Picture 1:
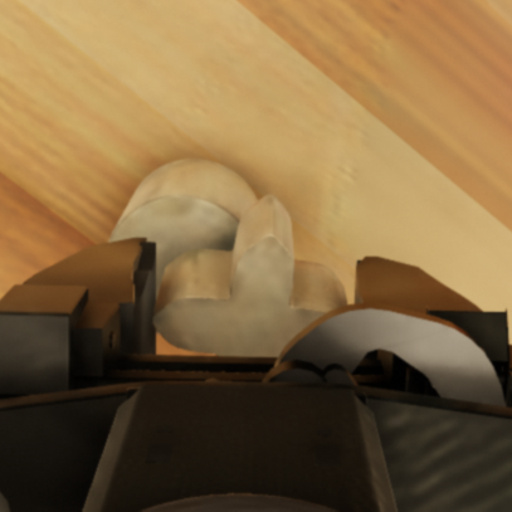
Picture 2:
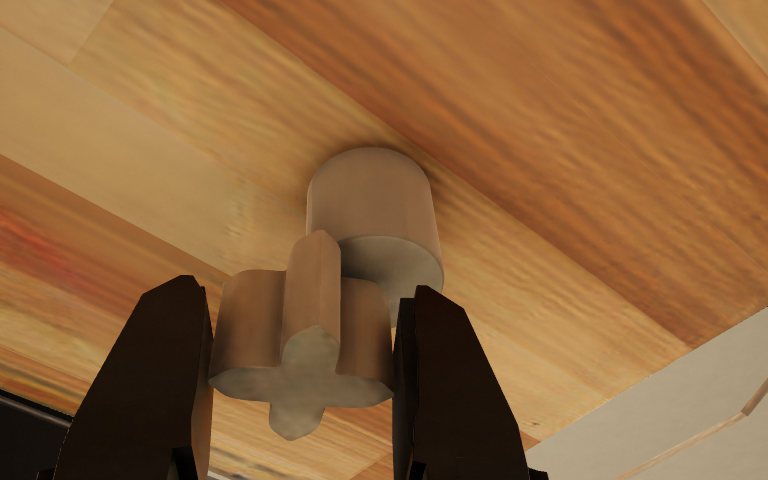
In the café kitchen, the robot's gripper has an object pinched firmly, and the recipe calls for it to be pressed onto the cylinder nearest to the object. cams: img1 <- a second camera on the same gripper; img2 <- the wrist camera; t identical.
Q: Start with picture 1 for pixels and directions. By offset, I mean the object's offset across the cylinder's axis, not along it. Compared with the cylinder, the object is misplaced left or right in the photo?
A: Right
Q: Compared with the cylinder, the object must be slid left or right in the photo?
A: Left
